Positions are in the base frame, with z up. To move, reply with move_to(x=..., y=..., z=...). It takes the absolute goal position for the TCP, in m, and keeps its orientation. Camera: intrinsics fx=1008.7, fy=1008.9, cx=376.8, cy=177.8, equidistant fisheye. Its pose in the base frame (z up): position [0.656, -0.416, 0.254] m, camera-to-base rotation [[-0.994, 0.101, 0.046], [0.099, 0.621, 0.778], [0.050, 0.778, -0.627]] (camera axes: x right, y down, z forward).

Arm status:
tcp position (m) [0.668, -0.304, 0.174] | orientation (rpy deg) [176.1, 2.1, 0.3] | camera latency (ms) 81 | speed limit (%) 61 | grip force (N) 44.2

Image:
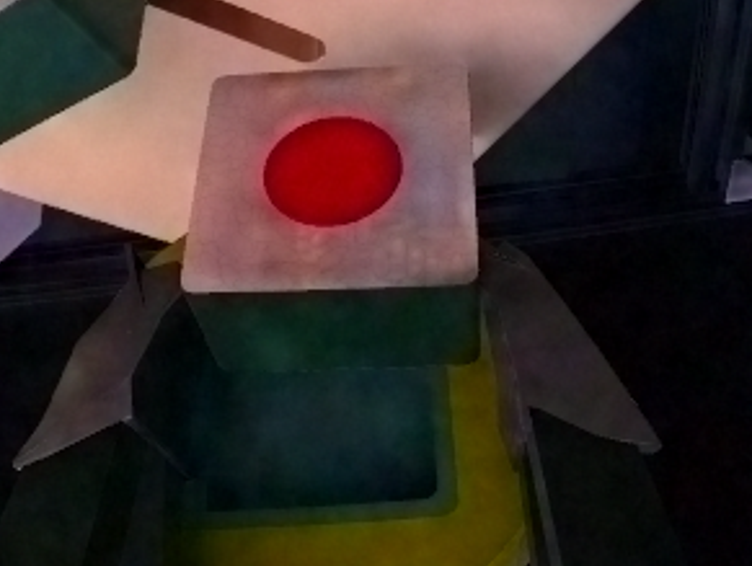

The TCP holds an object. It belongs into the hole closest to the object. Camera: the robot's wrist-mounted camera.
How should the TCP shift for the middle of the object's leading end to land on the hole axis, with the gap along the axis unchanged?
move_to(x=0.678, y=-0.304, z=0.184)
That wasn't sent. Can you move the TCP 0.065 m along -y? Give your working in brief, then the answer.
Now at [0.668, -0.304, 0.174]
Move by [0.000, -0.065, 0.000]
x: 0.668 + 0.000 = 0.668
y: -0.304 - 0.065 = -0.369
z: 0.174 + 0.000 = 0.174
So: move_to(x=0.668, y=-0.369, z=0.174)
